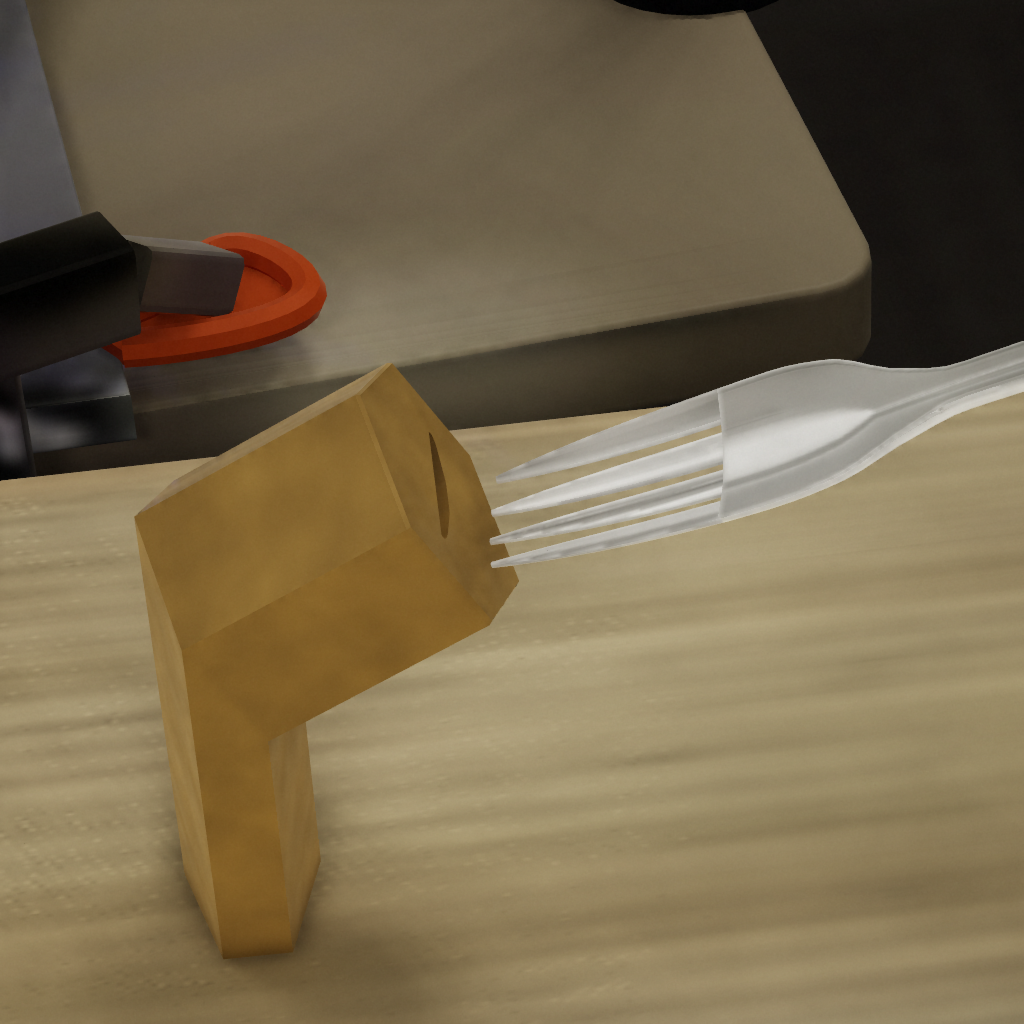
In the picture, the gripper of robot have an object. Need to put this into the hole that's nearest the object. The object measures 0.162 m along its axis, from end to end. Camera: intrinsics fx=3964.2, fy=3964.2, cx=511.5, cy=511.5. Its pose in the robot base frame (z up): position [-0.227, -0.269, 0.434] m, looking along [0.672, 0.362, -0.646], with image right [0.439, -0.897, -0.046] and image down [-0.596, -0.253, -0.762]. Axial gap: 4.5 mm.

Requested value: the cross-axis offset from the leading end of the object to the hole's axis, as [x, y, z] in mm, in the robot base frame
[4.2, 5.3, 4.3]
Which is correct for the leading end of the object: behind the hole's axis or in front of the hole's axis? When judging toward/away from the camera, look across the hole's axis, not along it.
In front
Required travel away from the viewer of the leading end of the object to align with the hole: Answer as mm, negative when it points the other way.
2
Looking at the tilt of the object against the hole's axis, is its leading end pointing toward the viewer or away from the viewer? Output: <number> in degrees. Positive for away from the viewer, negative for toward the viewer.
3.6
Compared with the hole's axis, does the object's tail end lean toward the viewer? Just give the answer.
Yes
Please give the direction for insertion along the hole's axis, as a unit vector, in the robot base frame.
[-0.46, 0.75, -0.48]
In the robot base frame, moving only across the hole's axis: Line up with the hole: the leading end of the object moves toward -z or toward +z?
+z
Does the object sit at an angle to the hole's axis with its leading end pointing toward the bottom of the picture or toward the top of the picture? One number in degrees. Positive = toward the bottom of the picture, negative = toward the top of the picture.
-11.3
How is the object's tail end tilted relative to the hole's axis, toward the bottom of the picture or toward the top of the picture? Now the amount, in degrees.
11.3 deg down
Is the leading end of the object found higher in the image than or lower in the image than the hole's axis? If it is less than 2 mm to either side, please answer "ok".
Lower
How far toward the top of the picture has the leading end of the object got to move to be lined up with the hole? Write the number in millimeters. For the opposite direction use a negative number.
8
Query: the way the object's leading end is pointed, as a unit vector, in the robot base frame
[-0.33, 0.87, -0.37]
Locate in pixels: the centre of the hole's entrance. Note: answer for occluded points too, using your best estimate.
[441, 490]
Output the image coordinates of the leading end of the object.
[490, 525]
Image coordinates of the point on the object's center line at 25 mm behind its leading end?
[652, 479]
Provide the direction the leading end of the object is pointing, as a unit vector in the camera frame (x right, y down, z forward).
[-0.91, 0.26, 0.33]
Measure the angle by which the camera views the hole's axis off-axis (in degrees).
73.2
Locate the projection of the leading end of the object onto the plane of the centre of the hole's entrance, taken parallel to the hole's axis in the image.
[463, 540]
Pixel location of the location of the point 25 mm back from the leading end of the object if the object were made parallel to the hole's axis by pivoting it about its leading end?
[641, 445]
